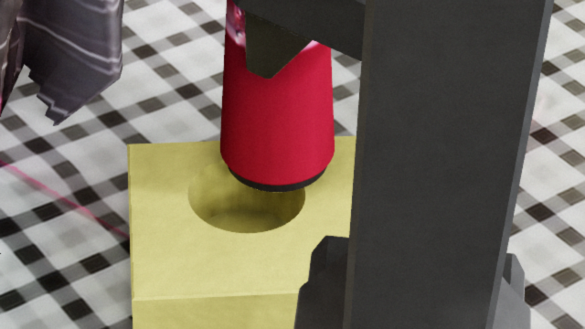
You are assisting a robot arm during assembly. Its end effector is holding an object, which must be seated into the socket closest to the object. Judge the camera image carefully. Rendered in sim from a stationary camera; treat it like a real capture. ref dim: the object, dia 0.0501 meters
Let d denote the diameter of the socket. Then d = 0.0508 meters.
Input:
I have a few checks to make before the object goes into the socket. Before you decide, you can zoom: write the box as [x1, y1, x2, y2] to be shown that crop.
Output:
[140, 0, 430, 290]
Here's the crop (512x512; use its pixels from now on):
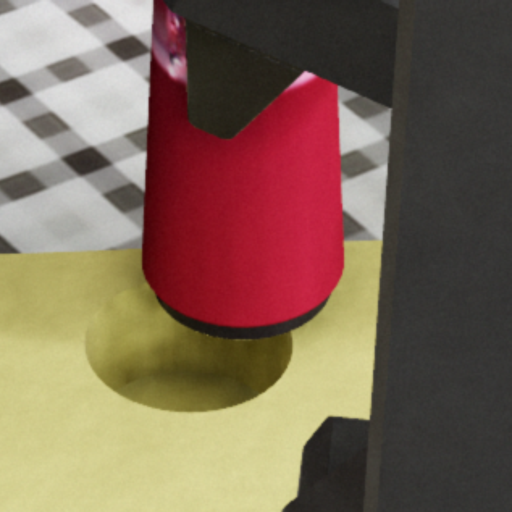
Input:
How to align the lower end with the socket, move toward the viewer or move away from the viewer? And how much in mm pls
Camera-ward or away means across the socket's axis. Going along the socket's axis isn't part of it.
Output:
toward, 20 mm
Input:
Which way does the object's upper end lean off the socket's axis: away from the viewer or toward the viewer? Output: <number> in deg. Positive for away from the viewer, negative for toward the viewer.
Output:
-0.2
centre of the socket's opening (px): (188, 342)
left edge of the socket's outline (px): (84, 340)
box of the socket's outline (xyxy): [84, 277, 292, 412]
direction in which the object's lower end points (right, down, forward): [-0.01, 0.77, 0.64]
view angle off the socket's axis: 49.5°
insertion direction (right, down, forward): [-0.03, 0.77, 0.63]
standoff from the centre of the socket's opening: 3 mm
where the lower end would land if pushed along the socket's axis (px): (242, 292)
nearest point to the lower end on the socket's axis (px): (189, 334)
